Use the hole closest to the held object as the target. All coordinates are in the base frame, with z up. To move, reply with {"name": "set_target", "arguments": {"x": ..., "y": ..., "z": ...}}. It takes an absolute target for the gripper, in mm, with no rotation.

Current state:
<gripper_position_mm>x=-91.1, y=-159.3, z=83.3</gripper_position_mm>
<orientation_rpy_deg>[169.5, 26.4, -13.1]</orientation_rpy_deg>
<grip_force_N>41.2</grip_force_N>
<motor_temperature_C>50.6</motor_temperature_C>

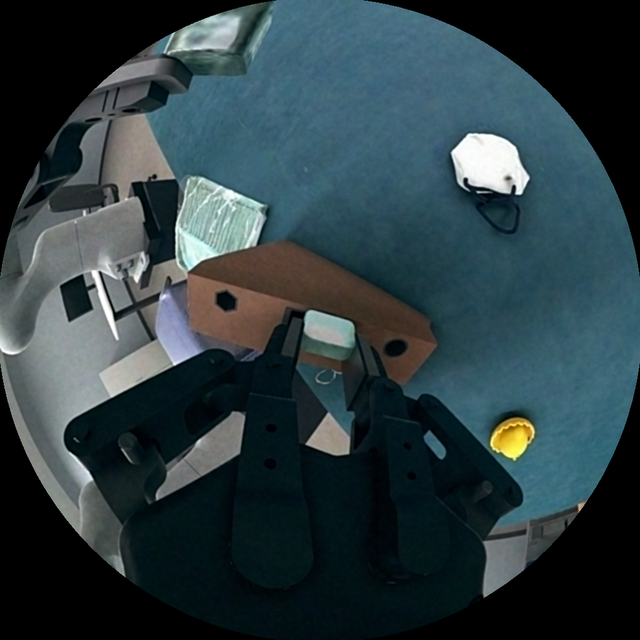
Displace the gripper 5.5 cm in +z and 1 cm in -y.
{"name": "set_target", "arguments": {"x": -91.1, "y": -169.3, "z": 138.3}}

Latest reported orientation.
[169.5, 26.4, -13.1]
